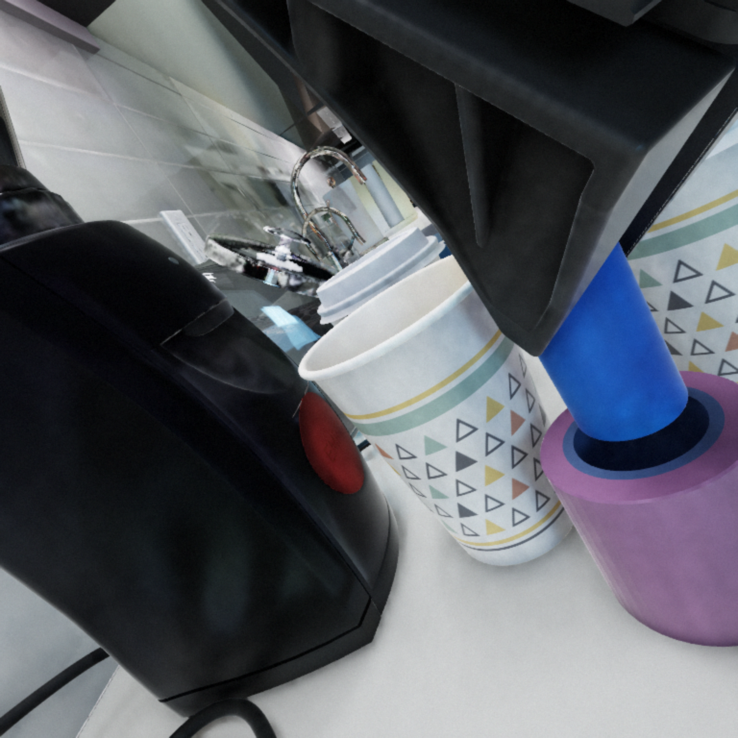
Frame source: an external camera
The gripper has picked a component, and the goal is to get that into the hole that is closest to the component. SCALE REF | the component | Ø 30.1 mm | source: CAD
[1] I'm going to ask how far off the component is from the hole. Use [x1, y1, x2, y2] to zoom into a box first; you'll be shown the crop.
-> [498, 280, 738, 520]
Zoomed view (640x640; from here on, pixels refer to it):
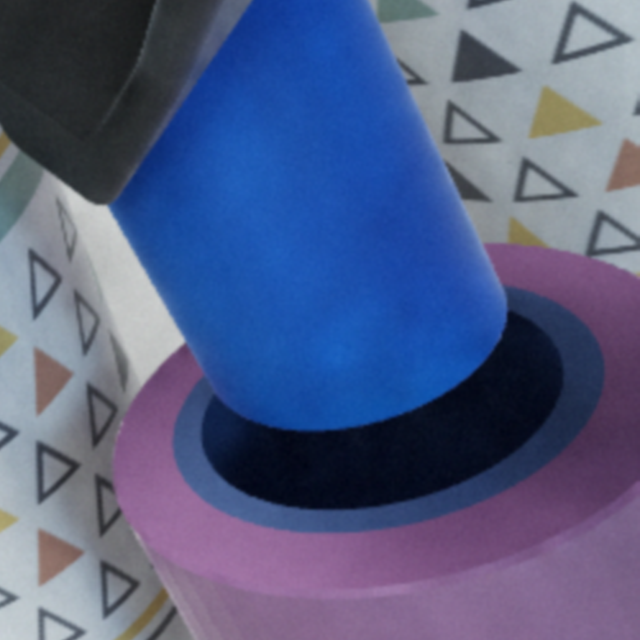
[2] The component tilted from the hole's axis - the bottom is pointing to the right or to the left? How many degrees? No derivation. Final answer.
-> right, 1°
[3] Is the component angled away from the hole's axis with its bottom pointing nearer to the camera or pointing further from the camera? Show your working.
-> If it were straight, the component would be seen about 56° from end-on
It's seen about 53° from end-on
Its rear end leans 56 - 53 = 3° nearer to the camera, so its bottom points further from the camera
Final answer: further
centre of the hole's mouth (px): [367, 396]
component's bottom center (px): [349, 337]
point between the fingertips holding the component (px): [140, 79]
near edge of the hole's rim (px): [415, 500]
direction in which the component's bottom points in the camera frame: [0.56, 0.77, 0.31]
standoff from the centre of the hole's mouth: 7.1 mm
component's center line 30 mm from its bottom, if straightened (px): [240, 108]
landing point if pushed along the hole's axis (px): [372, 387]
